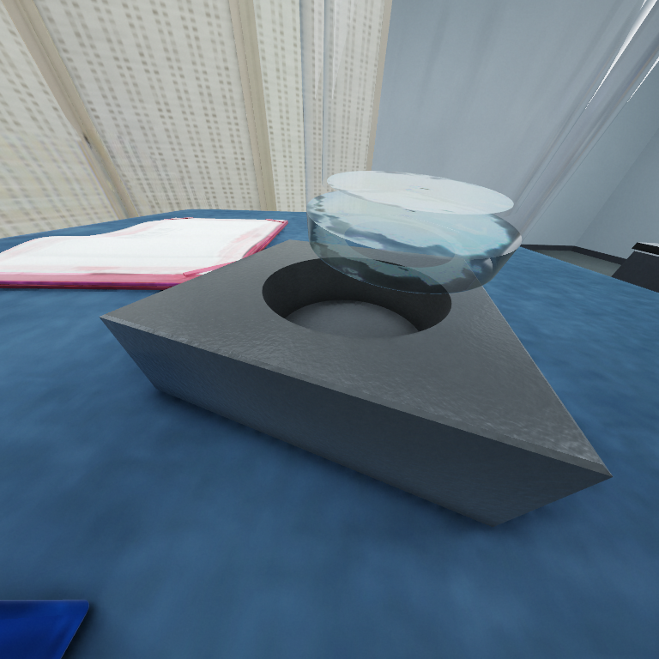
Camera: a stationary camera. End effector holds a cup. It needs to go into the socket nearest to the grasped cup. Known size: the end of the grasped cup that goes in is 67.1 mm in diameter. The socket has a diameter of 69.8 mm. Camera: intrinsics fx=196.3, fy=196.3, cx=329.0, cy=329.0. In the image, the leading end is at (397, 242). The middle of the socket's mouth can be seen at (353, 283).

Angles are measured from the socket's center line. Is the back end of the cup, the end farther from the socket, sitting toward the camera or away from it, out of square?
Toward the camera

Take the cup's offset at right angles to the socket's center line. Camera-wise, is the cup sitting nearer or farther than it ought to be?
farther

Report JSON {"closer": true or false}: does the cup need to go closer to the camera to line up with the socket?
{"closer": true}

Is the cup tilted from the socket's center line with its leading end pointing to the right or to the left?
left
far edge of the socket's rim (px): (362, 258)
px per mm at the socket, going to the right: 2.5
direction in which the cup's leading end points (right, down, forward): [-0.05, 0.69, 0.72]
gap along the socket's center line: 14 mm
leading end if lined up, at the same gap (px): (357, 244)
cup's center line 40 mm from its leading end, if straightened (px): (432, 74)
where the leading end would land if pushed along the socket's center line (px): (389, 278)
